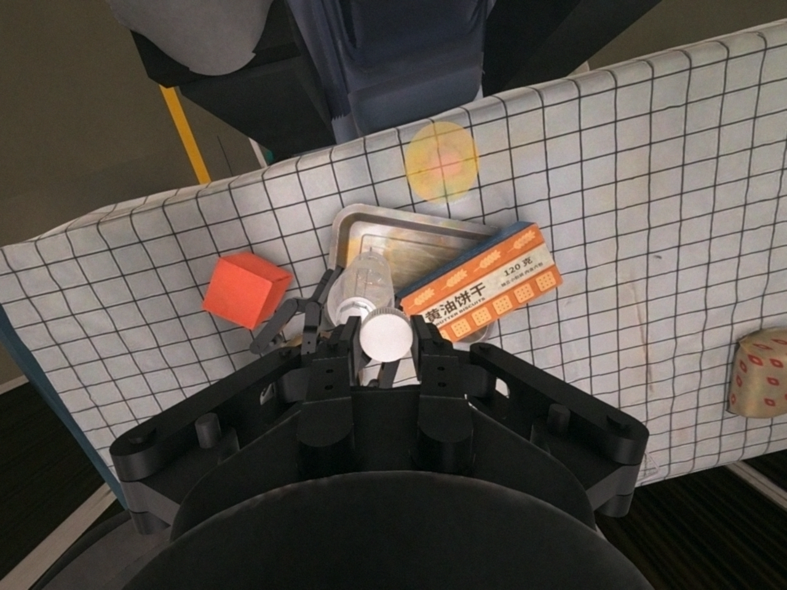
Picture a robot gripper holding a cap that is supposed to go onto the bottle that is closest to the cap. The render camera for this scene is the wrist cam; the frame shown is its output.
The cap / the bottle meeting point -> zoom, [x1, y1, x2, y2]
[300, 250, 470, 420]
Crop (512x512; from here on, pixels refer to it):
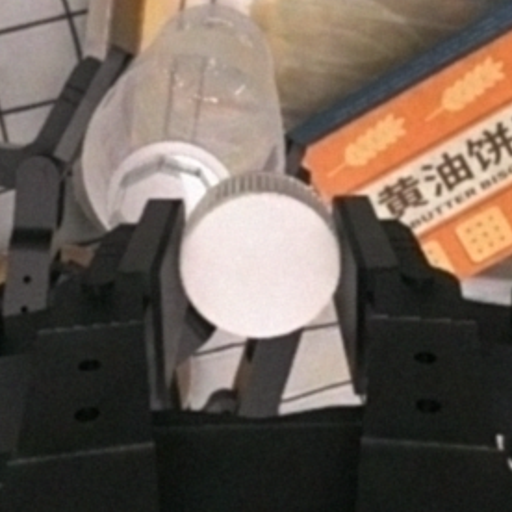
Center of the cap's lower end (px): [260, 241]
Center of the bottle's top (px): [163, 220]
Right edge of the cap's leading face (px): [334, 250]
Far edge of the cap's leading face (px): [249, 309]
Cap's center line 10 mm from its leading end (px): [260, 262]
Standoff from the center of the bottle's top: 21.3 mm
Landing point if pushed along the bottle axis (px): [259, 203]
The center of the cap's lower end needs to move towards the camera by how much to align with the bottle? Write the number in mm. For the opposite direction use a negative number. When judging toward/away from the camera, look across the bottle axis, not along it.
-6.6
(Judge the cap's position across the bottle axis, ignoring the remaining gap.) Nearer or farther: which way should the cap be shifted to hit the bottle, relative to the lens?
Farther
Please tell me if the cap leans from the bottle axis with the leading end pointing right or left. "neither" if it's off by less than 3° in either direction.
neither
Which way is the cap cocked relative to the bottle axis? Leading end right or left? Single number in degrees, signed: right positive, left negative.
0
